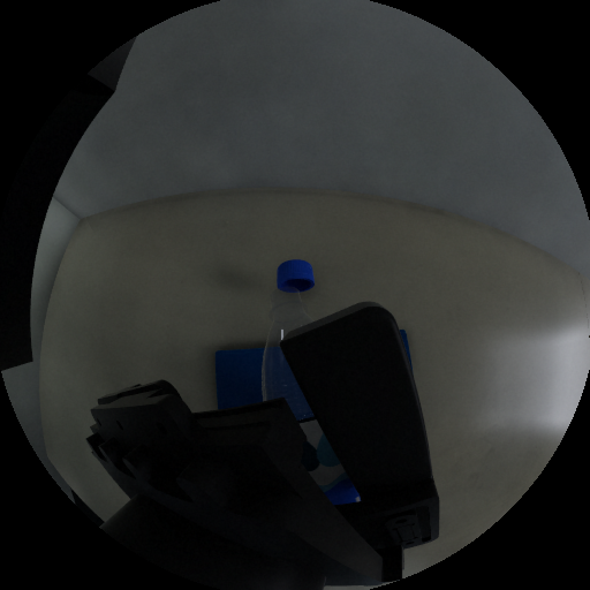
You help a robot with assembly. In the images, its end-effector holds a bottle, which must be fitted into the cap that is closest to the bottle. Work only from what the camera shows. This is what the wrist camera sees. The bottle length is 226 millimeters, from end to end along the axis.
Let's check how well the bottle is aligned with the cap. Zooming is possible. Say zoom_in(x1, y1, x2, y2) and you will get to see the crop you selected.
zoom_in(210, 250, 330, 370)
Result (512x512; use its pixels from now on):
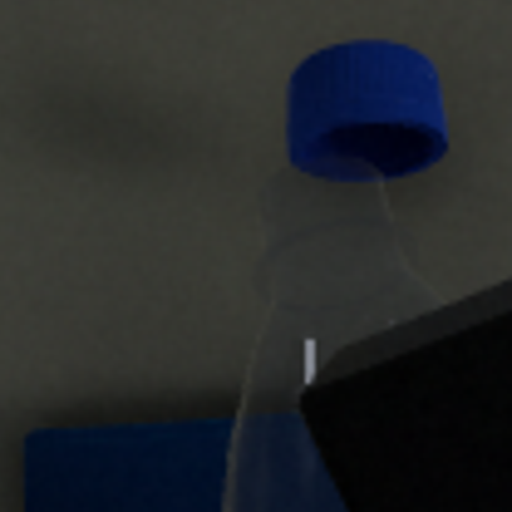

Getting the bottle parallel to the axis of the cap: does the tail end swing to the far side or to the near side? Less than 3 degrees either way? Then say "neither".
Far side

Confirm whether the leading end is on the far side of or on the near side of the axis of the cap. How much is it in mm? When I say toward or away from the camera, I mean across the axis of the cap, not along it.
Hard to tell from this view: somewhere between 4.0 mm to the near side and 7.0 mm to the far side. A closer look or another angle would help.

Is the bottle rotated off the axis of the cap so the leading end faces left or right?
Left

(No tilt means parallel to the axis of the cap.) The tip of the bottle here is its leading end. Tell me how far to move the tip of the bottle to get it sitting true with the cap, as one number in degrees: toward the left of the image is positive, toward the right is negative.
-9°

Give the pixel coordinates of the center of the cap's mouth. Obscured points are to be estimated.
x=368, y=152

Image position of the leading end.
x=319, y=194

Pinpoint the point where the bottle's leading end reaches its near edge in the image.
x=312, y=156

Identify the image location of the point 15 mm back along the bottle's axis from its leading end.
x=334, y=259

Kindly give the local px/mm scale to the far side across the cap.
2.1

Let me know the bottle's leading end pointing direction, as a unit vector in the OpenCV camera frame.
[-0.22, -0.81, 0.55]

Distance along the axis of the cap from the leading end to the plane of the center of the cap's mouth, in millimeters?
7.2 mm

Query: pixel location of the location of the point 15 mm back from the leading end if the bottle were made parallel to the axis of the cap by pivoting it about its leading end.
x=322, y=268

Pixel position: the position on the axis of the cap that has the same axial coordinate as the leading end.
x=370, y=185

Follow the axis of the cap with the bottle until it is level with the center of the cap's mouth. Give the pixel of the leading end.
x=317, y=161
